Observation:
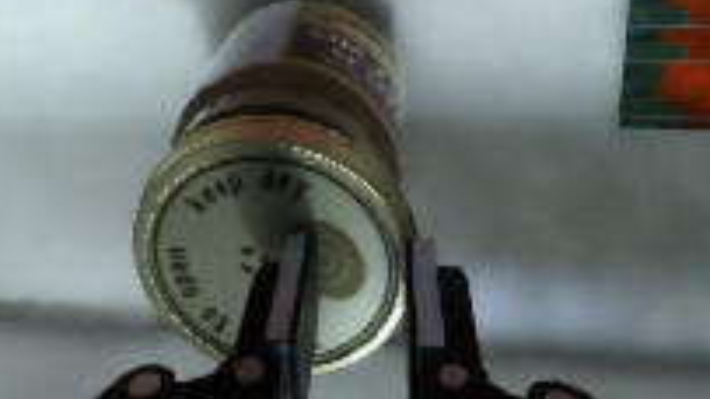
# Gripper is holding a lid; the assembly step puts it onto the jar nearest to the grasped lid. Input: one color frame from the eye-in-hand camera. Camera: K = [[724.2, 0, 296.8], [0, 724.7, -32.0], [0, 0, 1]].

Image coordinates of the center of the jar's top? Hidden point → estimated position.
(273, 205)
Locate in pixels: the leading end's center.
(275, 241)
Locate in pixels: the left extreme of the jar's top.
(164, 172)
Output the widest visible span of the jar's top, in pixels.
229
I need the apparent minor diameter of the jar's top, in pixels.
189
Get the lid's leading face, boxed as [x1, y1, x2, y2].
[140, 114, 419, 355]
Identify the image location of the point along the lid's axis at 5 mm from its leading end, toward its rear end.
(272, 254)
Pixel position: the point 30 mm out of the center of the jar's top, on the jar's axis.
(252, 278)
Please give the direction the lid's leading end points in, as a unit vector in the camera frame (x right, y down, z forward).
[0.14, -0.29, 0.95]
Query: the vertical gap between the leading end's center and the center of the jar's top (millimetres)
22.8
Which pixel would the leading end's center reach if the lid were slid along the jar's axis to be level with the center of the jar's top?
(289, 189)
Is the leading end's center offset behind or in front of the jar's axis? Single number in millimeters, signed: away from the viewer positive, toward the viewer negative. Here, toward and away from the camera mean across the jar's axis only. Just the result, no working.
-6.9
